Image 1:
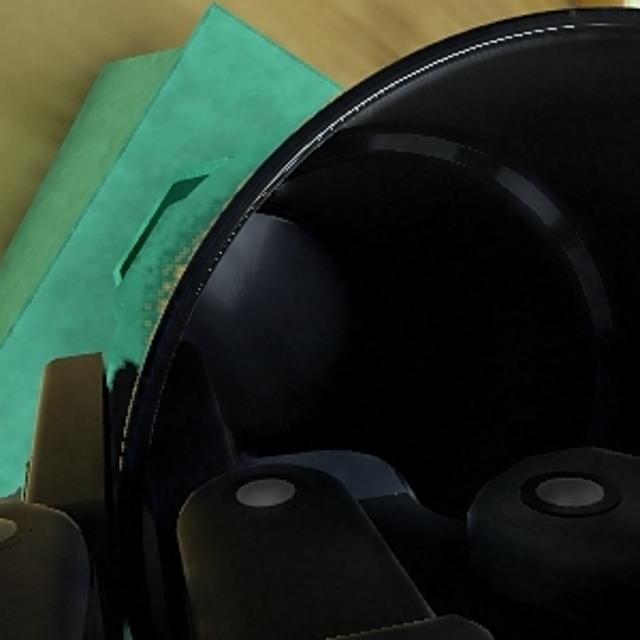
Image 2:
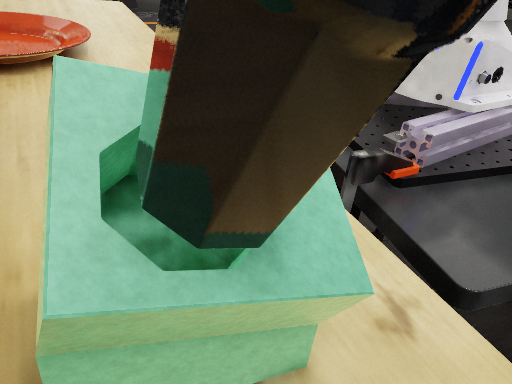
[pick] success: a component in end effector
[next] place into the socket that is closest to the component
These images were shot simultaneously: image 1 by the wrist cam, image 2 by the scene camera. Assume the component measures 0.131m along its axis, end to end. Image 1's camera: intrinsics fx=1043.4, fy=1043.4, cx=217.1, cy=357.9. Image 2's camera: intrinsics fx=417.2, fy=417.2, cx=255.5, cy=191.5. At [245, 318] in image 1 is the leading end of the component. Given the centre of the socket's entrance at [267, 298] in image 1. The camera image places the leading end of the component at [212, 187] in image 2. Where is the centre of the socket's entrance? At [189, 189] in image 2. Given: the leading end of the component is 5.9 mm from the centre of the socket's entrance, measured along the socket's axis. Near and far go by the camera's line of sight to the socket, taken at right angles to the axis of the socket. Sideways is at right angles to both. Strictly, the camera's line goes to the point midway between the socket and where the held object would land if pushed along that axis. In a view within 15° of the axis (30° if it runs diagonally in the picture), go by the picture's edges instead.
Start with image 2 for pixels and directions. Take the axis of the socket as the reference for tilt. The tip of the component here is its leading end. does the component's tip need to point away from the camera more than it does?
yes
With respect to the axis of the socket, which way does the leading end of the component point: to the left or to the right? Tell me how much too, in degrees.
Right, 6°
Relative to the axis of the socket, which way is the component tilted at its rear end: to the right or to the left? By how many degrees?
Left, 6°
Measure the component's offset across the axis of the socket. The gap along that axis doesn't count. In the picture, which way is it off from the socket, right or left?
right
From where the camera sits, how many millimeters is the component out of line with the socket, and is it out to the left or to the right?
6 mm, to the right
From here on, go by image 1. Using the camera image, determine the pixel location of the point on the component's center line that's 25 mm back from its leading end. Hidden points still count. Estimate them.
[275, 334]
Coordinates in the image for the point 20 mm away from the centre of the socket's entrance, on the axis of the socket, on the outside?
[278, 302]
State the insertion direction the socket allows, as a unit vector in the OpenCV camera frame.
[-0.06, -0.09, 0.99]
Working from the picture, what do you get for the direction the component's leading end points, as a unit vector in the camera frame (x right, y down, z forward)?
[-0.19, -0.15, 0.97]
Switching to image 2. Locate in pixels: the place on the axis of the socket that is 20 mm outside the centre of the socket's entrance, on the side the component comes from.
[209, 156]
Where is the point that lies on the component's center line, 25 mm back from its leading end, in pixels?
[238, 134]
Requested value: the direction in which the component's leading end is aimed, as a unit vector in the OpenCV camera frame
[-0.38, 0.64, 0.67]
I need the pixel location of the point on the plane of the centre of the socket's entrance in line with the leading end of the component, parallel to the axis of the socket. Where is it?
[206, 196]
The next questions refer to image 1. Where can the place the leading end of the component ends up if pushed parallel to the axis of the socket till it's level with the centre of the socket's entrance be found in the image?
[242, 317]
